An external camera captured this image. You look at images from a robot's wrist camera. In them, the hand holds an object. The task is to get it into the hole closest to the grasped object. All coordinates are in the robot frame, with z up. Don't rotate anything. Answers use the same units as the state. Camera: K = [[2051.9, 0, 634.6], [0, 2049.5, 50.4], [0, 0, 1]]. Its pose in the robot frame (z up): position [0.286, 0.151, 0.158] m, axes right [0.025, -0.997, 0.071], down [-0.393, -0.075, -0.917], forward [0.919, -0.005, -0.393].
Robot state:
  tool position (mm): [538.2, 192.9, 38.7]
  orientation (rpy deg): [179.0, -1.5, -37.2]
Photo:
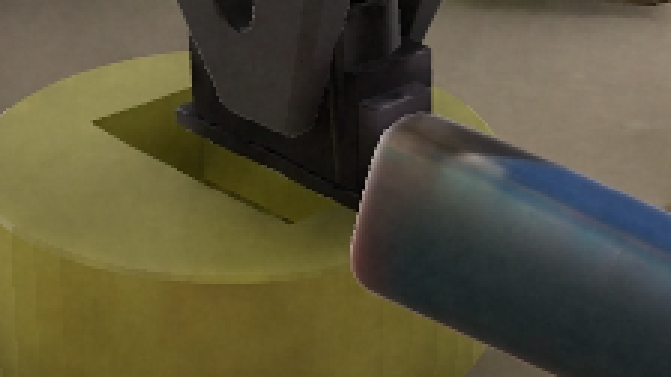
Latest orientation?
[179.0, -1.5, -37.2]
